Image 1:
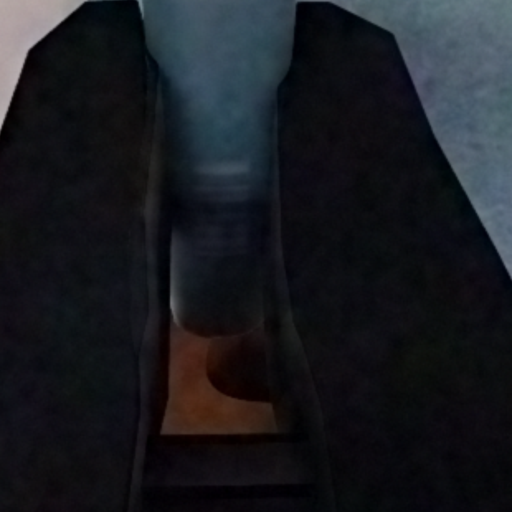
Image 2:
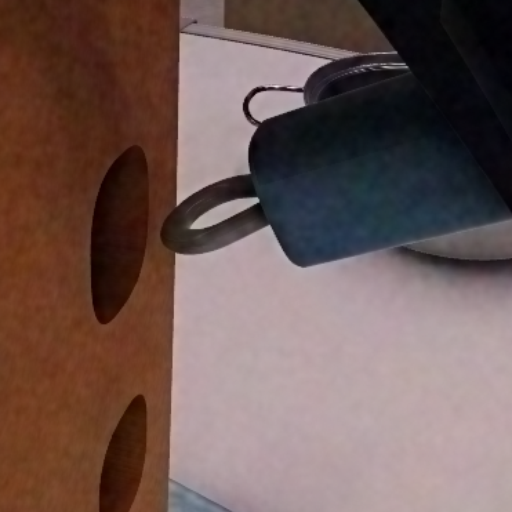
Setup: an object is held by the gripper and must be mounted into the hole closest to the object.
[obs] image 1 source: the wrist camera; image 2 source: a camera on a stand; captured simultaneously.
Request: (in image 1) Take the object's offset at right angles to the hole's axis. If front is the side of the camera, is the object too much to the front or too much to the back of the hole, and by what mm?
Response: Too much to the back, 2.1 mm.
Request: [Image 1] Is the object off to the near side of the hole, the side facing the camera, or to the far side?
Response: far
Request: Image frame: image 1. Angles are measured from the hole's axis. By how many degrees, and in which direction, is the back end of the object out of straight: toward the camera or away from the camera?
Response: 26°, toward the camera
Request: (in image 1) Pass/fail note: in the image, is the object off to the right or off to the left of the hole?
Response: Off to the left
